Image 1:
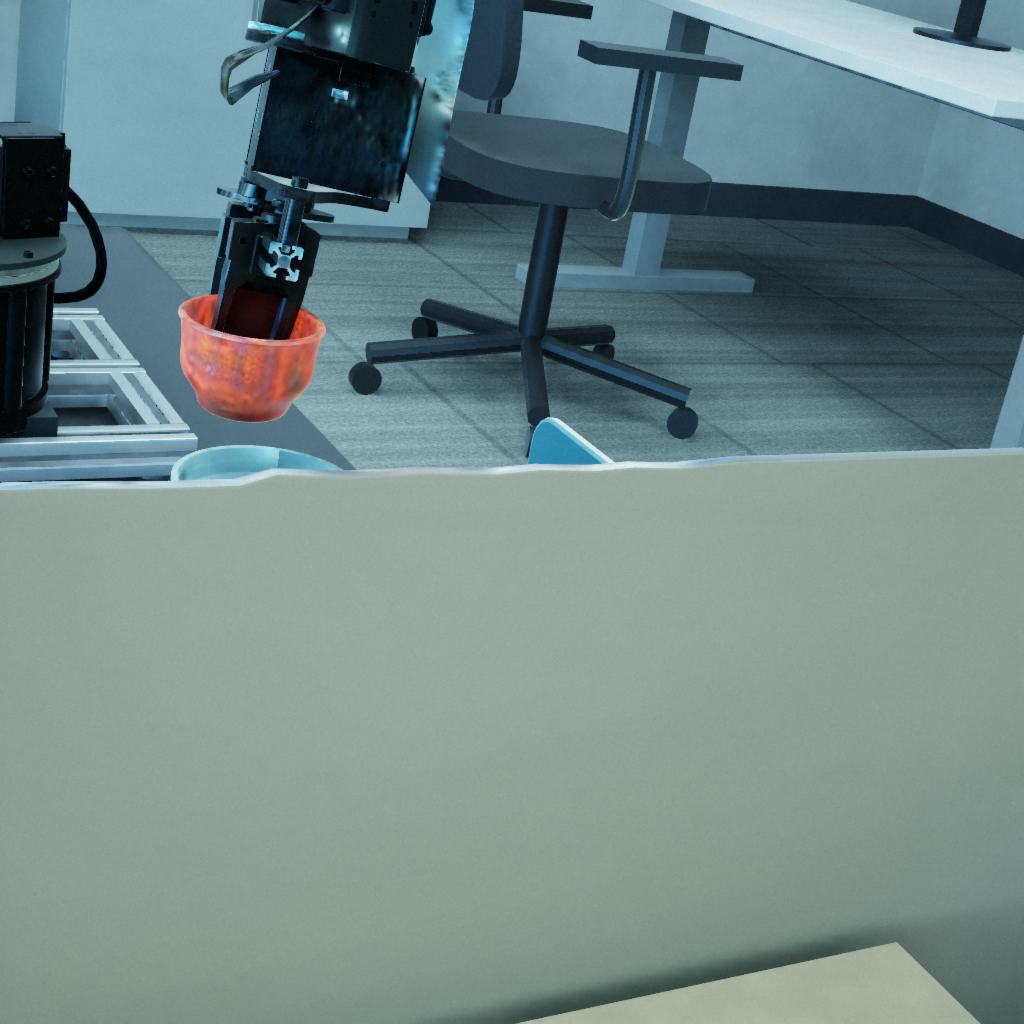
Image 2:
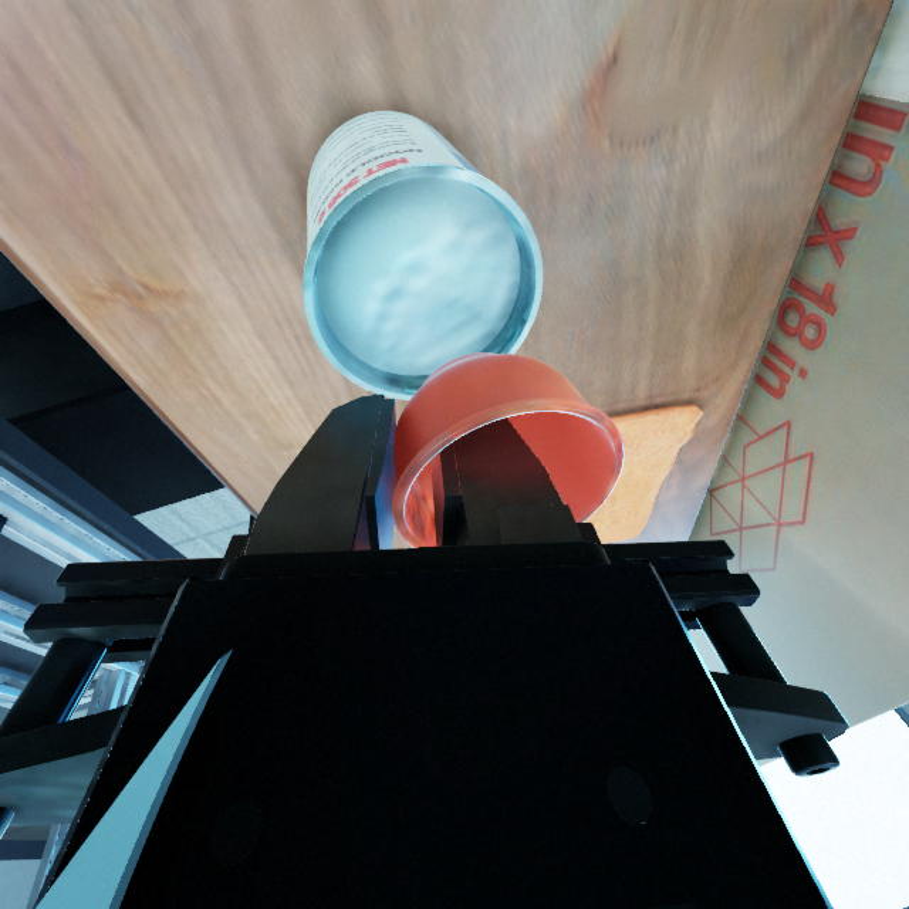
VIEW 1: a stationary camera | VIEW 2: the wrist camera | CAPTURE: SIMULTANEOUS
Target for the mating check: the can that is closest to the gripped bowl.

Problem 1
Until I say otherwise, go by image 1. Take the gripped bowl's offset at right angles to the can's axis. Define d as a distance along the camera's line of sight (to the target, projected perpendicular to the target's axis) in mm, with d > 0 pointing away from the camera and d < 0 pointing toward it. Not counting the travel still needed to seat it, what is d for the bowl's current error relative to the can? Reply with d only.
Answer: -6.8

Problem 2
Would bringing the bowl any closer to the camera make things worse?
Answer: Yes

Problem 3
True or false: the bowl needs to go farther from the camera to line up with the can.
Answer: True

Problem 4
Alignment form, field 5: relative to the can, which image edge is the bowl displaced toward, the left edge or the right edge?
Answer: Left edge

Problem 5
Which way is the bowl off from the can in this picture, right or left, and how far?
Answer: Left, 11.0 mm
